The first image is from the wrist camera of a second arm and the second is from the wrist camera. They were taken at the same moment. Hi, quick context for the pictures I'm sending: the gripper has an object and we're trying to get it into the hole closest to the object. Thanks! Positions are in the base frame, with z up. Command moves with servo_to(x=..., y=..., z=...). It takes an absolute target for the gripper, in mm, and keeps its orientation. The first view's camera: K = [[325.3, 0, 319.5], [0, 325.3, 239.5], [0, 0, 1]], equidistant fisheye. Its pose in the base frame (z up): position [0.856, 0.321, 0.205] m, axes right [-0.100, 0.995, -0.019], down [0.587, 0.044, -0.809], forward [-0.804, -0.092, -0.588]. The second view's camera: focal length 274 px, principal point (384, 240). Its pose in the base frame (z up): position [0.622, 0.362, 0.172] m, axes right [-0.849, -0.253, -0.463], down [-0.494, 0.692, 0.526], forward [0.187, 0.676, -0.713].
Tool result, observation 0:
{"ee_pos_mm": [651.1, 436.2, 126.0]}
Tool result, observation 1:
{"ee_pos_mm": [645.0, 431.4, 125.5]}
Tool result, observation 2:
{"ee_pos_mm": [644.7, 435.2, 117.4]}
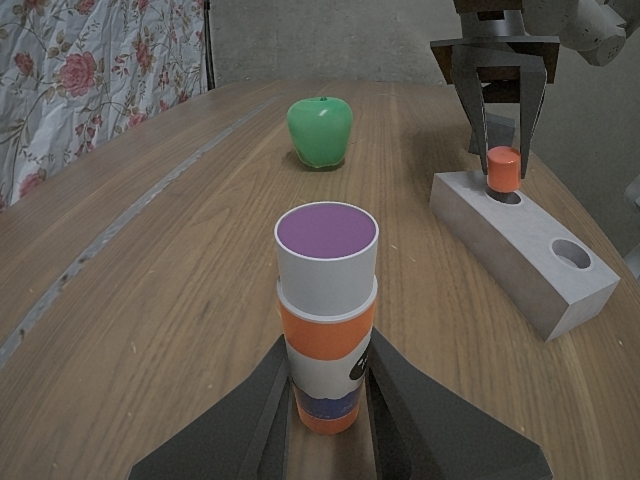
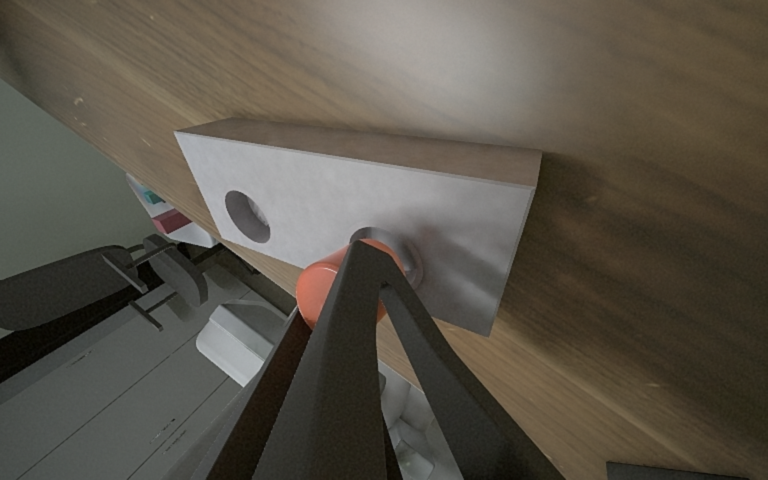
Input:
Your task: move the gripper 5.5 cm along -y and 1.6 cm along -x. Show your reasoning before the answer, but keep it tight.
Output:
Now at [644.7, 435.2, 117.4]
Move by [-16.0, -55.0, 0.0]
x: 644.7 - 16.0 = 628.7
y: 435.2 - 55.0 = 380.2
z: 117.4 + 0.0 = 117.4
So: servo_to(x=628.7, y=380.2, z=117.4)
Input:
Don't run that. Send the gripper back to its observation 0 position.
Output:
servo_to(x=651.1, y=436.2, z=126.0)
